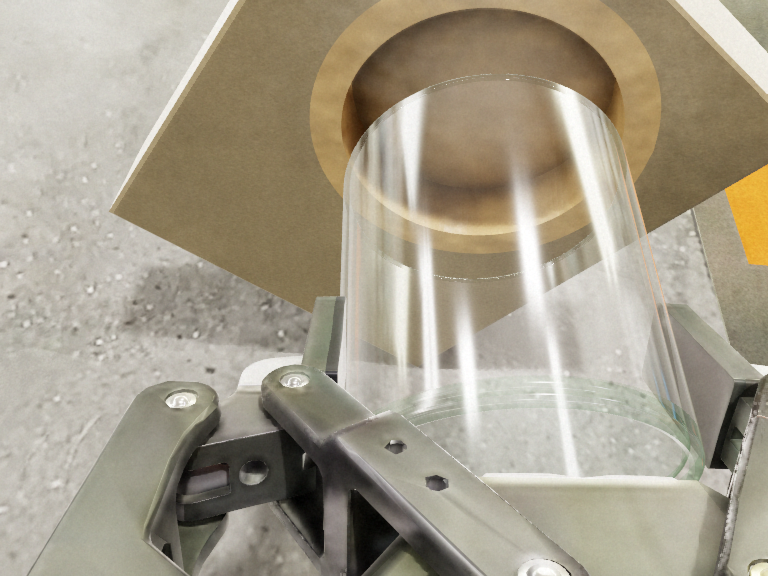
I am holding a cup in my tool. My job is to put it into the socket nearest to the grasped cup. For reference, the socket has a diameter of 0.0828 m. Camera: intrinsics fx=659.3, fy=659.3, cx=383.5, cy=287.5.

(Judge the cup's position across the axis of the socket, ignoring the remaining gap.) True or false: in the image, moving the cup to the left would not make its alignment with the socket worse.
True

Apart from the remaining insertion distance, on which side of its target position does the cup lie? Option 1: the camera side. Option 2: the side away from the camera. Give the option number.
2

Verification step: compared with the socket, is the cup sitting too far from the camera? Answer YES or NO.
YES

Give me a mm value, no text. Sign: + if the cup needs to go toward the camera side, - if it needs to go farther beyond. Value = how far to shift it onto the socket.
7.5

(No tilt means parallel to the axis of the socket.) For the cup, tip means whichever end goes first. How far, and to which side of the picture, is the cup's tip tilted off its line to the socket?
5° to the left
